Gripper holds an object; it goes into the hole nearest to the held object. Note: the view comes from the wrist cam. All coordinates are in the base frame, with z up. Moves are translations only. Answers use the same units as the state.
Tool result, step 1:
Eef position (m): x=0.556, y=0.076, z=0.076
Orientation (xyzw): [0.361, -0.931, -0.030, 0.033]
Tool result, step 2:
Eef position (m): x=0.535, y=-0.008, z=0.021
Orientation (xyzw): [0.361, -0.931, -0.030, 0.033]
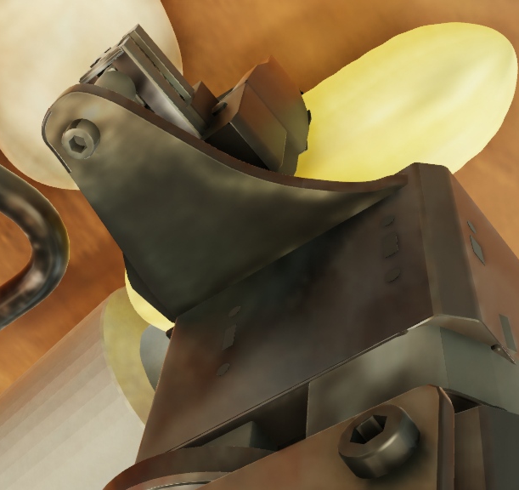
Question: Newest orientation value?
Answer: [0.361, -0.931, -0.030, 0.033]
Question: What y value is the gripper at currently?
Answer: -0.008
